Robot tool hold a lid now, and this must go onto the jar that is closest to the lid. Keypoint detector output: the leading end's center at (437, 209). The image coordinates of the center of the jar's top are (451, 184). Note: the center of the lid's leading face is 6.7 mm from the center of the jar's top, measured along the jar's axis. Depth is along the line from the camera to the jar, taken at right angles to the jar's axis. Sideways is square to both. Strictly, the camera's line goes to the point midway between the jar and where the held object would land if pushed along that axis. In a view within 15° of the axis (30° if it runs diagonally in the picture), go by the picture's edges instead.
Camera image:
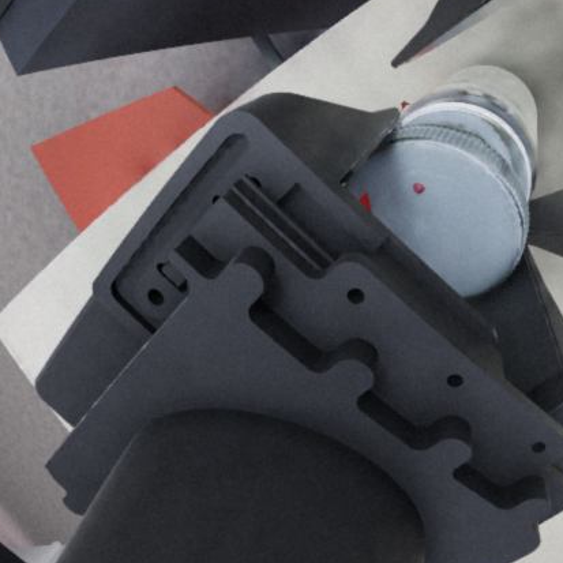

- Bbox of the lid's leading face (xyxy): [352, 122, 529, 283]
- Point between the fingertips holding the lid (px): (448, 188)
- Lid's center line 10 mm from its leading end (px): (427, 227)
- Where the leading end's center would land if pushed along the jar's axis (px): (441, 201)
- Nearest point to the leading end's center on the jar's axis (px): (447, 191)
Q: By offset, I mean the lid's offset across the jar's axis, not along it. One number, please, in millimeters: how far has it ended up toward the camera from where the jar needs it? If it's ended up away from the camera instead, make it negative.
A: -6.2 mm
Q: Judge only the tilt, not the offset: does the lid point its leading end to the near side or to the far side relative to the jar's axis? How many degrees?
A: 12 degrees to the near side
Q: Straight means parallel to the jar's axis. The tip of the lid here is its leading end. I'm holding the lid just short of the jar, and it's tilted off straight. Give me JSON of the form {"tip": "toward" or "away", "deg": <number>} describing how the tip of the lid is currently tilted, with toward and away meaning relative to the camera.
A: {"tip": "toward", "deg": 12}
